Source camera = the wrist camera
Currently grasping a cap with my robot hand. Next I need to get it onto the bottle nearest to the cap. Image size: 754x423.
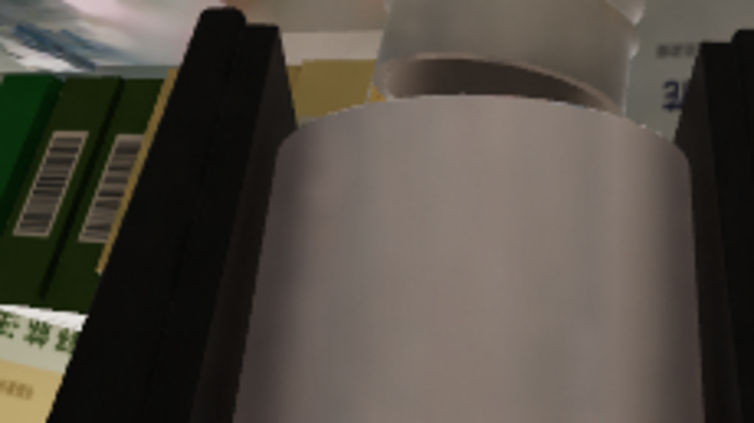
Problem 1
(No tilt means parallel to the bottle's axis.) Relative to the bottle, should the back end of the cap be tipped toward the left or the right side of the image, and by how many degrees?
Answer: Toward the left side, 7 degrees

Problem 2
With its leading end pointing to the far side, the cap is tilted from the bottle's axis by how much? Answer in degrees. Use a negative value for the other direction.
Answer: +4

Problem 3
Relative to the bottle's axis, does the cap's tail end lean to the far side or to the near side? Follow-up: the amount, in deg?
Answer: near side, 4°

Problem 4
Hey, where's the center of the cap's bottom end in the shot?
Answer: [485, 170]

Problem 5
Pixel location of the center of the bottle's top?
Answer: [497, 102]

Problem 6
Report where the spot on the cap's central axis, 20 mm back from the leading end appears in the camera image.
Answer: [473, 396]

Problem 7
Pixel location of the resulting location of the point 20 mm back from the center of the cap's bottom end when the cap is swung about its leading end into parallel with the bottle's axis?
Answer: [443, 395]

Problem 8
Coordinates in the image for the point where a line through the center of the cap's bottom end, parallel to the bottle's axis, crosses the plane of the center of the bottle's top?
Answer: [497, 103]

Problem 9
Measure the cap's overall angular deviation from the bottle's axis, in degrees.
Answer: 8°
